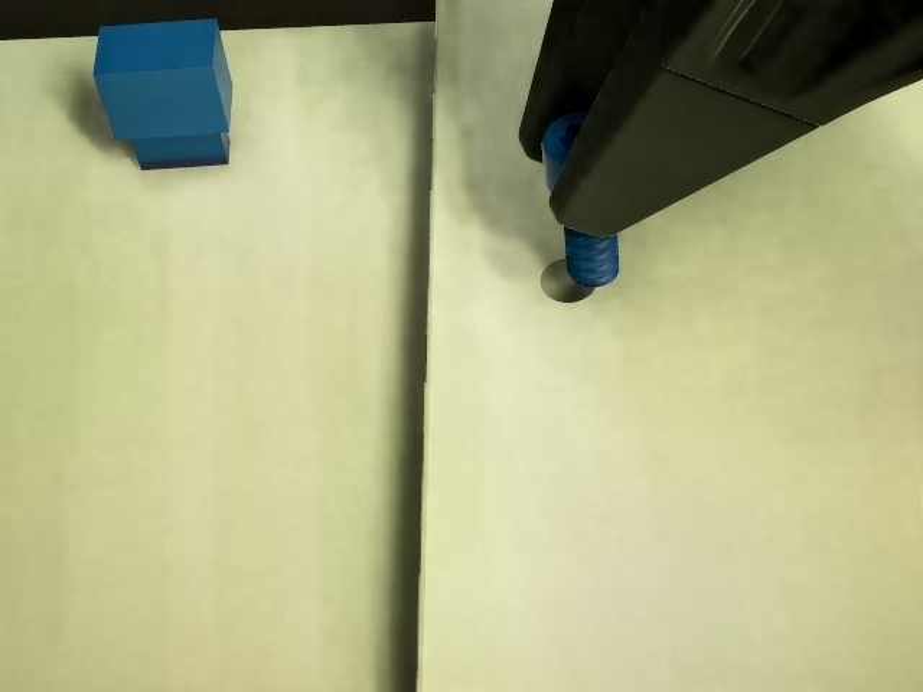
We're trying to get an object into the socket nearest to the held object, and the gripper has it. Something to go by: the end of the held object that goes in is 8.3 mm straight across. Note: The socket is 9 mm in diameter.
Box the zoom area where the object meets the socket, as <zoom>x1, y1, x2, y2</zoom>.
<zoom>500, 220, 680, 400</zoom>
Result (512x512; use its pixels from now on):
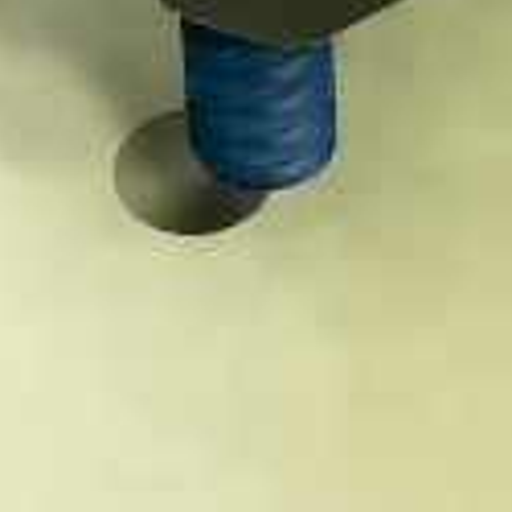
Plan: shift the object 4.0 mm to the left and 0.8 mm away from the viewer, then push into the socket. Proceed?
Not yet. Tilt the object's upper end 4 degrees toward the viewer, pivoting on its bottom. Then make that move, and slide it straight in.
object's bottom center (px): (262, 140)
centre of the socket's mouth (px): (192, 169)
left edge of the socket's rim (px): (113, 171)
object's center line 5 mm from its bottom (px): (259, 78)
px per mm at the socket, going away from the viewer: 13.8
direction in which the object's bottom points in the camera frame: [0.10, 0.65, 0.75]
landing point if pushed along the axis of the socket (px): (263, 179)
